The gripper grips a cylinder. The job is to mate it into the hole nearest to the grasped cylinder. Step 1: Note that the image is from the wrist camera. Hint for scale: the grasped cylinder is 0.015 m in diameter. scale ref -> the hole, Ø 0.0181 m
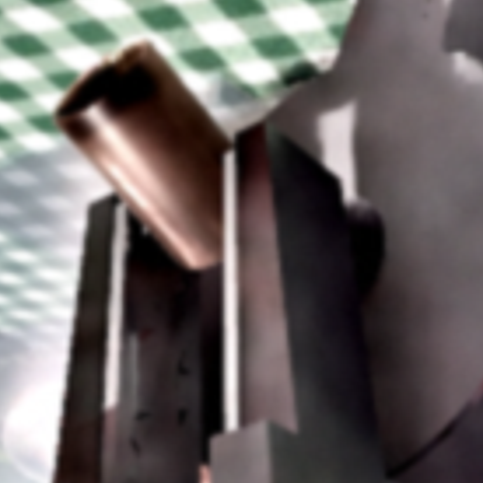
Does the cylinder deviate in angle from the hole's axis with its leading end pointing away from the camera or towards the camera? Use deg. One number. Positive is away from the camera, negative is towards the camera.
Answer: -13
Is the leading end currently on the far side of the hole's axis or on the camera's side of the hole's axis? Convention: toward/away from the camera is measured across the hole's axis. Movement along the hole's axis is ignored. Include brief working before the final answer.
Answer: Leading end at [228, 230], hole at [329, 260]
Gap along the axis ≈ 12.0 mm
Pushed straight in, it lands at [291, 264]
Its miss has a component of 31.3 px away from the camera
Scale that way ≈ 5.08 px/mm
Offset = 31.3 / 5.08 = 6.2 mm
Answer: far side
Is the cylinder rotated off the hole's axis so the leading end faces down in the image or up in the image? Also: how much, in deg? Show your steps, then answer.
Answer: Leading end at [228, 230]
20 mm back along its center line: [129, 114]
If it were straight, that would be at [108, 165]
The difference has a component of 55.2 px up in the image
At about 8.47 px/mm, that's 55.2 / 8.47 = 6.5 mm
Its tail end leans asin(6.5 / 20) = 19° that way, so its leading end points down in the image
Answer: down, 19°
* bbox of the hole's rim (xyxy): [277, 196, 385, 327]
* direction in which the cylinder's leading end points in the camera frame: [0.58, 0.70, 0.42]
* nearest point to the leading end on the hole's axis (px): [266, 225]
